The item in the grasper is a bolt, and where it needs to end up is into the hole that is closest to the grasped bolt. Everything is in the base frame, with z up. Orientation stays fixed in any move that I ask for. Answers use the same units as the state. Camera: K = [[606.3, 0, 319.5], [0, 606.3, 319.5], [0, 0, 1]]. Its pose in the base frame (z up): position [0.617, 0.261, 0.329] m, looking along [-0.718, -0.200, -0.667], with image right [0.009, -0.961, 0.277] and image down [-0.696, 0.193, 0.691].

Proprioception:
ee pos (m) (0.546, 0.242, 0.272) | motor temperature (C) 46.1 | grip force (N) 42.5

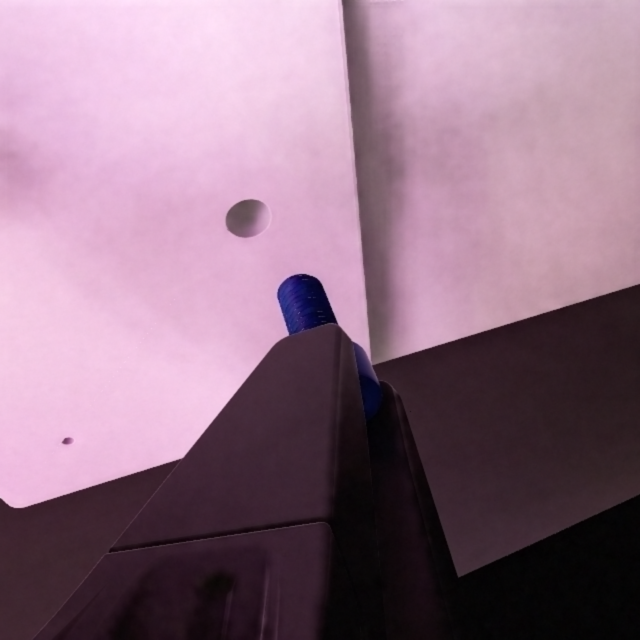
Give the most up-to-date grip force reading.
42.5 N

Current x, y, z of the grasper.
(0.546, 0.242, 0.272)

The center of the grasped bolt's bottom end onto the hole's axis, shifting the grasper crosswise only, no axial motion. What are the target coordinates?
(0.547, 0.247, 0.272)
